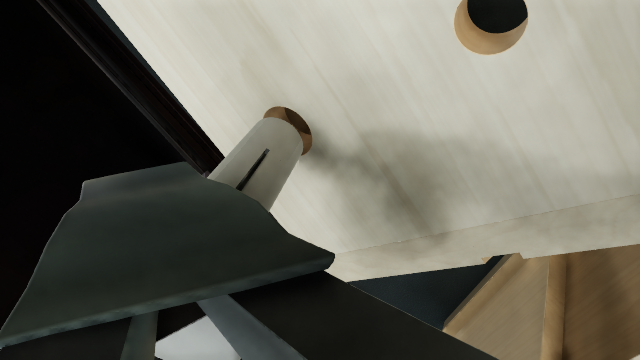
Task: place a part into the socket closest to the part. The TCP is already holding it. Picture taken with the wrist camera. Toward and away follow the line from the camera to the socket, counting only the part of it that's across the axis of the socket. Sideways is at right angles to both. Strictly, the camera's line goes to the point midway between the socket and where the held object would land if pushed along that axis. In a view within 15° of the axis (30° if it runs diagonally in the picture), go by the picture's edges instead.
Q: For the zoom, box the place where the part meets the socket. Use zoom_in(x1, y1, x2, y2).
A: zoom_in(200, 40, 370, 210)
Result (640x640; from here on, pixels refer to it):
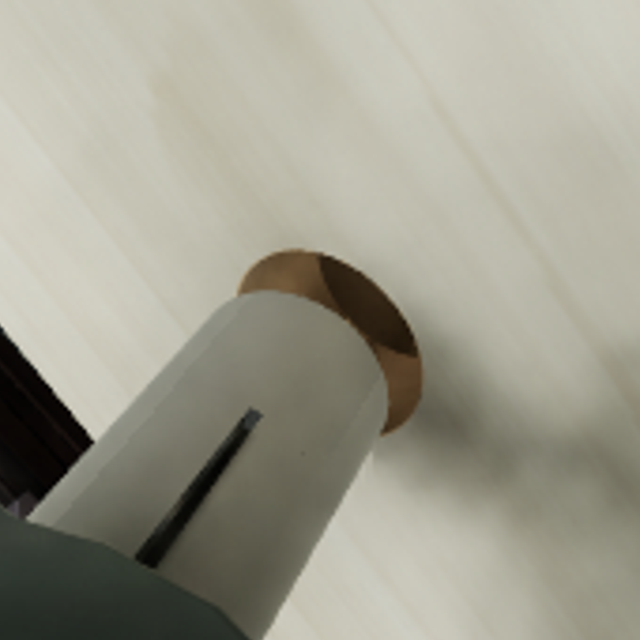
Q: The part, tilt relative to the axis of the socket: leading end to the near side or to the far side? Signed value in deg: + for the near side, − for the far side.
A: -6
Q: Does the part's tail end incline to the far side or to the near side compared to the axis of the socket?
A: near side
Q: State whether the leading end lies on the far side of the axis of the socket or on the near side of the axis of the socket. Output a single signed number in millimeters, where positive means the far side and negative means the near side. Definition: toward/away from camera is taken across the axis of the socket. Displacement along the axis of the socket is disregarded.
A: -2.0
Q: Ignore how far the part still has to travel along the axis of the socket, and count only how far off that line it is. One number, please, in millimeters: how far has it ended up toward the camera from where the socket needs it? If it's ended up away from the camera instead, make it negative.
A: +2.0 mm
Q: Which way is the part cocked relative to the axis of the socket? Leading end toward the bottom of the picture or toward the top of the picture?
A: up
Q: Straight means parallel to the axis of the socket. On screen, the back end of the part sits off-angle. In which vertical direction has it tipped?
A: Down
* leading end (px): (294, 377)
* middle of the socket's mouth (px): (326, 347)
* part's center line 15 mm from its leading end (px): (201, 506)
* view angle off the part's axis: 42°
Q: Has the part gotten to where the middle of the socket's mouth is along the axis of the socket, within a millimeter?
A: no
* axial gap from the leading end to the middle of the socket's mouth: 6.3 mm
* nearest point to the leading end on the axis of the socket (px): (281, 392)
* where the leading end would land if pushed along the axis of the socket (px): (339, 333)
